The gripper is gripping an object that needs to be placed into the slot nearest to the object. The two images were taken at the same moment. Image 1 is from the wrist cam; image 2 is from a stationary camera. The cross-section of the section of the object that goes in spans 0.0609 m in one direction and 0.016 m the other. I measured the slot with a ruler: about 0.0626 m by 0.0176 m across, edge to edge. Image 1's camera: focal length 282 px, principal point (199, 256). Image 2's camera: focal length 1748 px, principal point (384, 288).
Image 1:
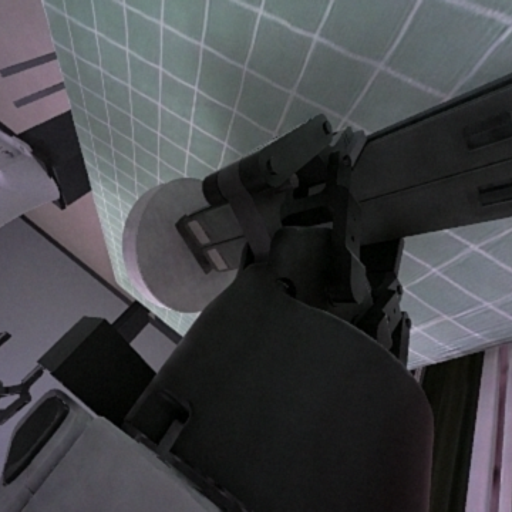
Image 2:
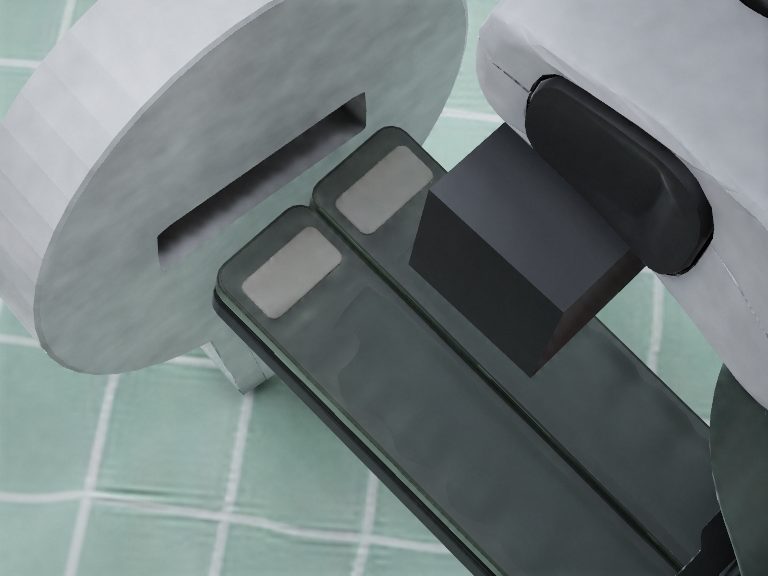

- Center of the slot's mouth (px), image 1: (196, 245)
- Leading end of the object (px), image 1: (203, 243)
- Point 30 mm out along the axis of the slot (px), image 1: (218, 245)
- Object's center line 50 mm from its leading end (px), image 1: (246, 230)
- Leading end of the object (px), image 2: (298, 206)
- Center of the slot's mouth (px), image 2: (264, 179)
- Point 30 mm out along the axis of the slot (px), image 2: (346, 266)
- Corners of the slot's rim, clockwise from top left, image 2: (154, 236), (367, 87), (366, 128), (161, 272)
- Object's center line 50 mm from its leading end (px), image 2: (450, 357)
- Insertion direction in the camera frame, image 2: [-0.65, -0.68, 0.34]
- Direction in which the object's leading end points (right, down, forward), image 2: [-0.70, -0.70, 0.13]
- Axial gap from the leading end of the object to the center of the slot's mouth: 10.5 mm
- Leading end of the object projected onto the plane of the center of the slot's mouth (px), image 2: (270, 176)
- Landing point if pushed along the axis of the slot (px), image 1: (195, 244)
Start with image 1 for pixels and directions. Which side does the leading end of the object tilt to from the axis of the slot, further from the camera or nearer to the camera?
Nearer
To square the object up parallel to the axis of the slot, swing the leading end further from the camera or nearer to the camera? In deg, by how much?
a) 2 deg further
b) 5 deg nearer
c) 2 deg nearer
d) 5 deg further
d
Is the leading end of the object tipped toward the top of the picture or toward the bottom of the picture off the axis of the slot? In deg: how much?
Down, 11 deg
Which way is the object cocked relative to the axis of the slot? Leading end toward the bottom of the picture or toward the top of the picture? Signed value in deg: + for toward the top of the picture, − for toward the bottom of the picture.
-11
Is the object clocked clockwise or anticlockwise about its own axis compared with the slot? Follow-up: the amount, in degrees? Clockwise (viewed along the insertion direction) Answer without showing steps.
Clockwise, 1 deg
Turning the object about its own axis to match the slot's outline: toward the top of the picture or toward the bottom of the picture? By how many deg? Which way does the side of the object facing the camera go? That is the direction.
Down, 1 deg
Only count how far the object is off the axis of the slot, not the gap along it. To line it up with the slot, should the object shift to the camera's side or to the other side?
the other side
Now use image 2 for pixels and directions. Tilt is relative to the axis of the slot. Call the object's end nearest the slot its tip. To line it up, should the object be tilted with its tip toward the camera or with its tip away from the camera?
Tilt it 12° with its tip away from the camera.
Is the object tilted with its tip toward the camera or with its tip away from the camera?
It's tilted 12° with its tip toward the camera.
